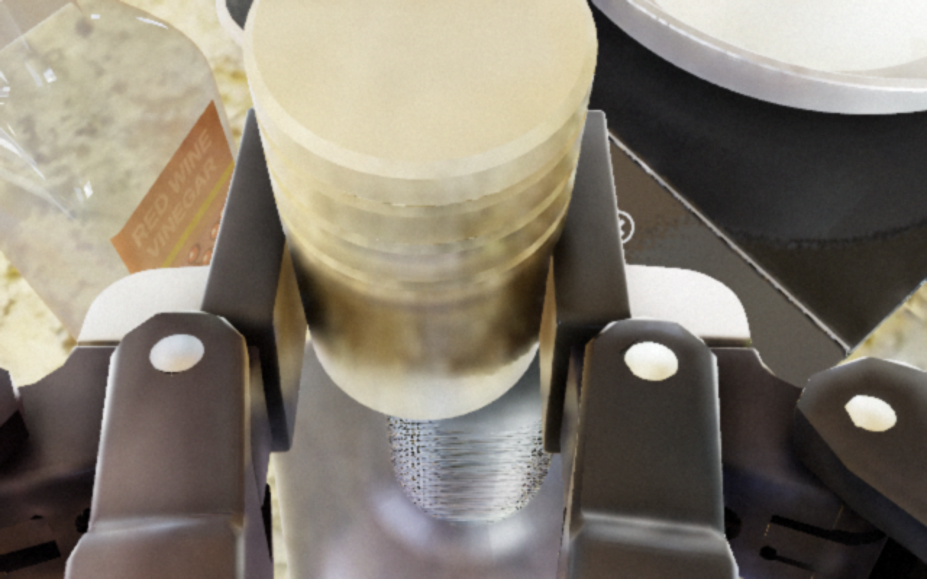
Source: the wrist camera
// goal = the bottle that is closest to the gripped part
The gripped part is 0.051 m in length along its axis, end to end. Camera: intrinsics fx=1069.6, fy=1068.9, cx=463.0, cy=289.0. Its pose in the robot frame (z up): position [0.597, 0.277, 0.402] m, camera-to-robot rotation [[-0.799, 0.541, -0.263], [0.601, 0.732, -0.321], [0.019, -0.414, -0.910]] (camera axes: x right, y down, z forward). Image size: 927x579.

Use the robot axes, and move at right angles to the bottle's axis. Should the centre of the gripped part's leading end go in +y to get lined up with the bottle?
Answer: yes
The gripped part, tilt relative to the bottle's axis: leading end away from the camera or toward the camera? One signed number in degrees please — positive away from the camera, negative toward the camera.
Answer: -6
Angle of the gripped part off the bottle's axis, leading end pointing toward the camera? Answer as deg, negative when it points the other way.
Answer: 6
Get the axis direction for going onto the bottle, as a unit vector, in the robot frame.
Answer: [0.00, 0.00, -1.00]
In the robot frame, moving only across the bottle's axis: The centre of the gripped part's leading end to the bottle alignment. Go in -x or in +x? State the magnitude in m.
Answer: -x, 0.0056 m
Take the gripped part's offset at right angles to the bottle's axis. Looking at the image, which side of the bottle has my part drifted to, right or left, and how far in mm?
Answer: Left, 7.2 mm
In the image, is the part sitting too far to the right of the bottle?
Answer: No
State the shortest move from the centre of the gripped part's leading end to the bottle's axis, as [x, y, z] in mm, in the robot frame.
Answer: [-5.6, 4.5, 0.0]
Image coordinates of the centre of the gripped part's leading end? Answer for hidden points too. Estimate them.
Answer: (426, 312)
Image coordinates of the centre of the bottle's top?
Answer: (481, 326)
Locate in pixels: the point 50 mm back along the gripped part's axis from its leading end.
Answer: (420, 36)
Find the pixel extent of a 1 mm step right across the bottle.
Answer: 7.6
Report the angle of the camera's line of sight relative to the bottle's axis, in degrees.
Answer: 23 degrees
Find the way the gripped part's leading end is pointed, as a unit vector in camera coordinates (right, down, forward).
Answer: [-0.02, 0.50, 0.86]
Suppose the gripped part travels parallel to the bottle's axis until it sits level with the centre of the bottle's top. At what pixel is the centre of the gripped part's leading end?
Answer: (426, 324)
